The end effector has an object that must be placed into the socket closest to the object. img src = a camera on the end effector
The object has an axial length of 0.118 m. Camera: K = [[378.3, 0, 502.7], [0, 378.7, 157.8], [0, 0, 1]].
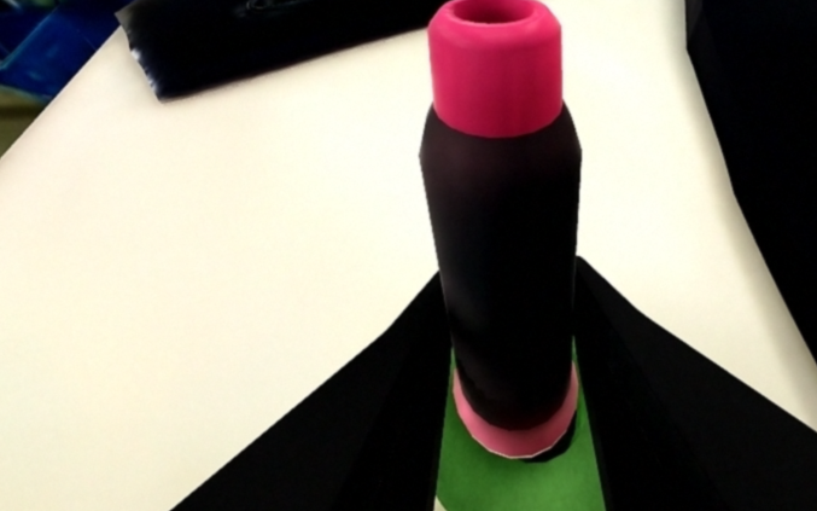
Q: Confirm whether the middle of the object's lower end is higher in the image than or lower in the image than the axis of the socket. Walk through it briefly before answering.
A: Lower end at (515, 382), socket at (529, 387)
Gap along the axis ≈ 16.8 mm
Pushed straight in, it lands at (515, 394)
Its miss has a component of 6.1 px down in the image
Scale that way ≈ 3.19 px/mm
Offset = 6.1 / 3.19 = 1.9 mm
Answer: Lower
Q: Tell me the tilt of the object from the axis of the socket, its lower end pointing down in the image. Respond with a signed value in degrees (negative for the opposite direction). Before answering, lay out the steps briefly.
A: Lower end at (515, 382)
50 mm back along its center line: (513, 297)
If it were straight, that would be at (514, 329)
The difference has a component of 33.6 px up in the image
At about 4.26 px/mm, that's 33.6 / 4.26 = 7.9 mm
Its top leans asin(7.9 / 50) = 9° that way, so its lower end points down in the image
Answer: 9
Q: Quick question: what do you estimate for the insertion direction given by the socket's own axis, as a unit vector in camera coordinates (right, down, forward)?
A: [0.03, 0.68, 0.73]
